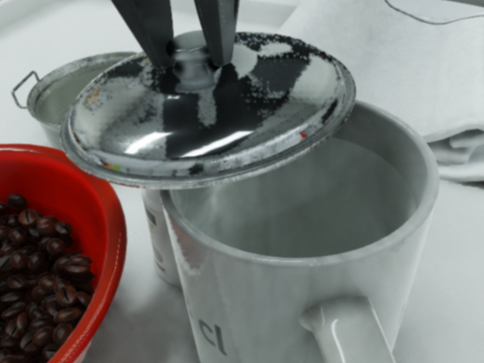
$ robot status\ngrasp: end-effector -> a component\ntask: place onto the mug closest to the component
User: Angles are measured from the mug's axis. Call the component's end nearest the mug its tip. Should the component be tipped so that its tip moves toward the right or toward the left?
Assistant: Its tip should move toward the left.

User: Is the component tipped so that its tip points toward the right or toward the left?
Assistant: Its tip points toward the right.

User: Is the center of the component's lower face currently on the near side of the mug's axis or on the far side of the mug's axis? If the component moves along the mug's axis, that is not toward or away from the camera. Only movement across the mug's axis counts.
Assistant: far side

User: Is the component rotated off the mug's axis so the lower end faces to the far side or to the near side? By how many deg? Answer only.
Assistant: 3 degrees to the near side

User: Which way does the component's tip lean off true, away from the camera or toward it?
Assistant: Toward

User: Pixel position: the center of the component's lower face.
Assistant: [203, 102]

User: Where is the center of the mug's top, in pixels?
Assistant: [293, 159]

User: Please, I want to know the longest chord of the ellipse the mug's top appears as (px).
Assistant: 281

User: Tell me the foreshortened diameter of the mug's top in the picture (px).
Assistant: 172

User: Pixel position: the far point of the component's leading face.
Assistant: [208, 46]

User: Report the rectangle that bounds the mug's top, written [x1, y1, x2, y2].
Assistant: [159, 90, 440, 262]

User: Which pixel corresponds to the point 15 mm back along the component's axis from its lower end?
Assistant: [195, 57]

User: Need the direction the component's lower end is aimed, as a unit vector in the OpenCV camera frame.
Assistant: [0.17, 0.75, 0.64]

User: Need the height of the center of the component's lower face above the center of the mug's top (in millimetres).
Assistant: 8

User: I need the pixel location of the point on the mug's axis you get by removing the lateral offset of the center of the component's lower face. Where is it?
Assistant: [294, 137]

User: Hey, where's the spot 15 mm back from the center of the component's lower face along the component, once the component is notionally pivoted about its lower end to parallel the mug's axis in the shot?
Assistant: [198, 58]

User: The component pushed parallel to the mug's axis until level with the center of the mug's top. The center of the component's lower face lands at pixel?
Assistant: [205, 122]
